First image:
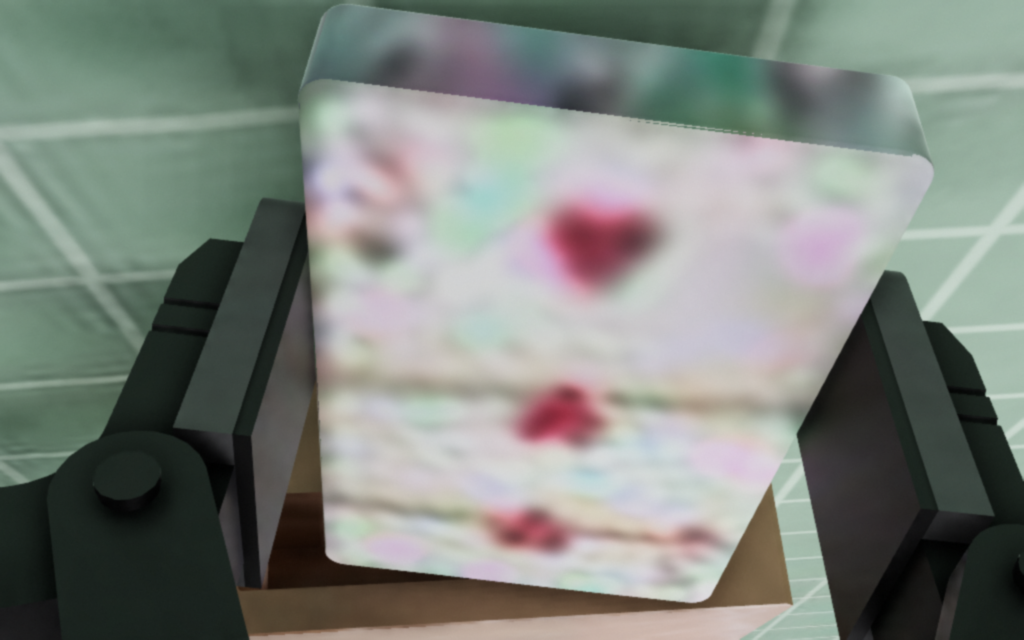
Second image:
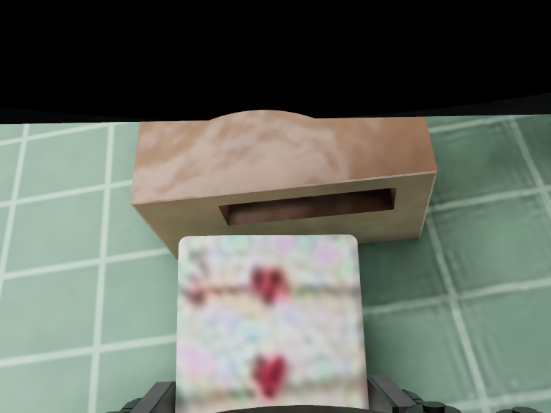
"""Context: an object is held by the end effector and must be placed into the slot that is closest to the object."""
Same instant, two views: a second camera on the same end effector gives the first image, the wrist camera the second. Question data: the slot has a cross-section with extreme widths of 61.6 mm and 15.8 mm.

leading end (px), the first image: (520, 549)
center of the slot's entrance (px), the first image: (428, 533)
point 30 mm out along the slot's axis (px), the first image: (431, 479)
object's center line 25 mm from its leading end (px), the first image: (541, 460)
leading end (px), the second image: (267, 237)
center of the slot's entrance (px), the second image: (307, 207)
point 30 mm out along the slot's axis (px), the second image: (313, 287)
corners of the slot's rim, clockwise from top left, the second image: (217, 205), (396, 187), (393, 209), (228, 225)
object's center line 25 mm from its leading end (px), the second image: (269, 313)
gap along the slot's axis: 13.5 mm
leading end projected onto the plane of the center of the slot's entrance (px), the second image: (266, 202)
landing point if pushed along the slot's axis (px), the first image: (513, 569)
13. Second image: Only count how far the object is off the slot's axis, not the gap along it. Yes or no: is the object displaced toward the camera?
Yes
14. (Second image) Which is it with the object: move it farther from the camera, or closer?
Move it farther from the camera, 5.4 mm.
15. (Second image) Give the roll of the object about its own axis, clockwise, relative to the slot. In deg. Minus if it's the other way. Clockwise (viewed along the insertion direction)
9
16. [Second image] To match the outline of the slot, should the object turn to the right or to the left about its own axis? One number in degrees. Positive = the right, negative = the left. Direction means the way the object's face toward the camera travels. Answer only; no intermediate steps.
-9
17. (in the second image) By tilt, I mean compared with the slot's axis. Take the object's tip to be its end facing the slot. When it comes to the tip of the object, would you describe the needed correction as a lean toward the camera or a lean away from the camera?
Away
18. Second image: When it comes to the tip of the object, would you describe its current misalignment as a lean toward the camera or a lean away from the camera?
Toward
